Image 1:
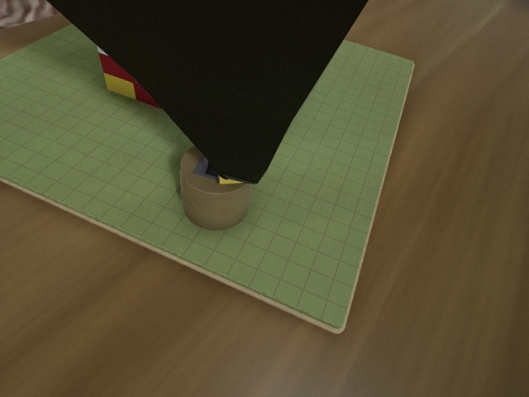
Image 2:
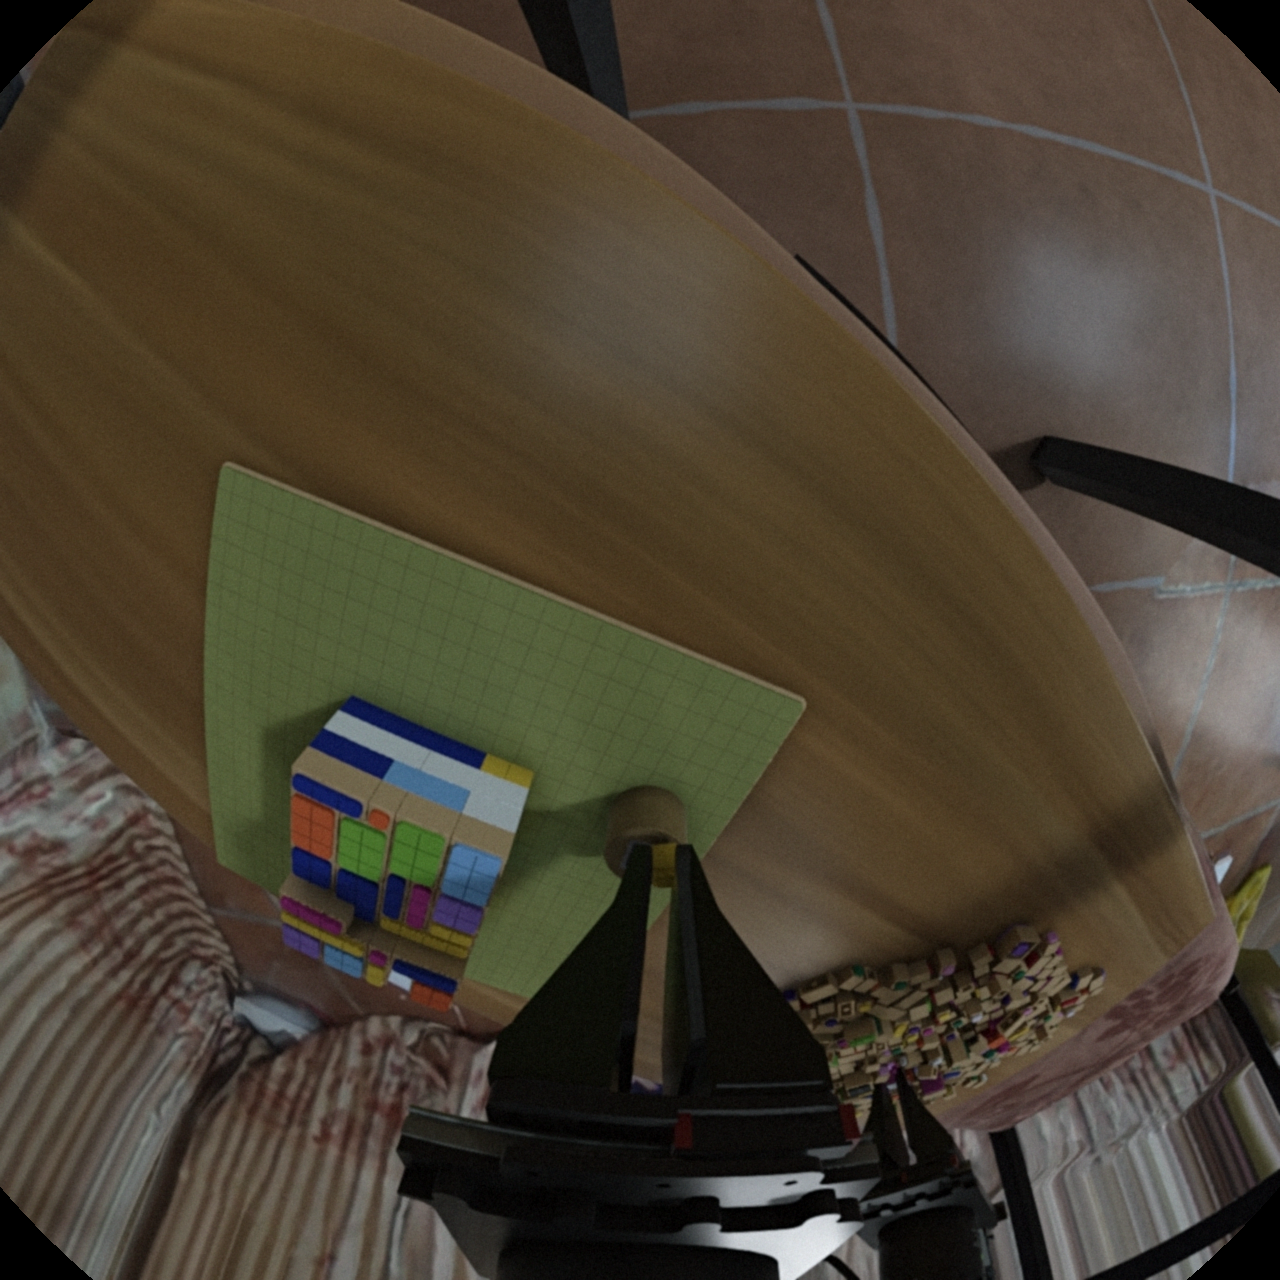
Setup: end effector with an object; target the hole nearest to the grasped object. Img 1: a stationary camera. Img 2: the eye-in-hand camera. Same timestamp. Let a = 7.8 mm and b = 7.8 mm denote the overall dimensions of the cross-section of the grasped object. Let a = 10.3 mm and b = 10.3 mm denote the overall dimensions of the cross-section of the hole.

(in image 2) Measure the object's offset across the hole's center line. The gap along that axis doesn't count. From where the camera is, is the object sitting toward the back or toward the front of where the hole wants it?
front

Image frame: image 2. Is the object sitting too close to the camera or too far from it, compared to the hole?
Too close

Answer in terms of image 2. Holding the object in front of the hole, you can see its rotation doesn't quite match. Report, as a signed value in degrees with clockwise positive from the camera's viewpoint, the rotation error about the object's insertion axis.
-26 degrees

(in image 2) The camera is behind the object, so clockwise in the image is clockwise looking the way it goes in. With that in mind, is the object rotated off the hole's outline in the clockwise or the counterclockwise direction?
It's rotated off in the counterclockwise direction.
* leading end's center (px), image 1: (230, 174)
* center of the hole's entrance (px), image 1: (217, 165)
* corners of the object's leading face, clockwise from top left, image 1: (217, 166), (240, 165), (244, 182), (219, 184)
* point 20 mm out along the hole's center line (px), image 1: (218, 116)
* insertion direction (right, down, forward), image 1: [-0.12, 0.64, 0.76]
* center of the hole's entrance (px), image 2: (645, 858)
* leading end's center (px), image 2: (665, 853)
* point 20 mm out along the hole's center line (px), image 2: (643, 909)
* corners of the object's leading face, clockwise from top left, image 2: (649, 845), (676, 842), (680, 861), (654, 863)
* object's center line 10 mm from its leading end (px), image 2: (664, 878)
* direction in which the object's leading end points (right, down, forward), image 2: [0.05, -0.41, 0.91]
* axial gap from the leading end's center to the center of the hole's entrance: 2.2 mm
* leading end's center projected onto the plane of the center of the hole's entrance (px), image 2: (665, 848)
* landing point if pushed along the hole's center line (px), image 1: (230, 179)

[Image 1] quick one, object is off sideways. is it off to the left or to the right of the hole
to the right
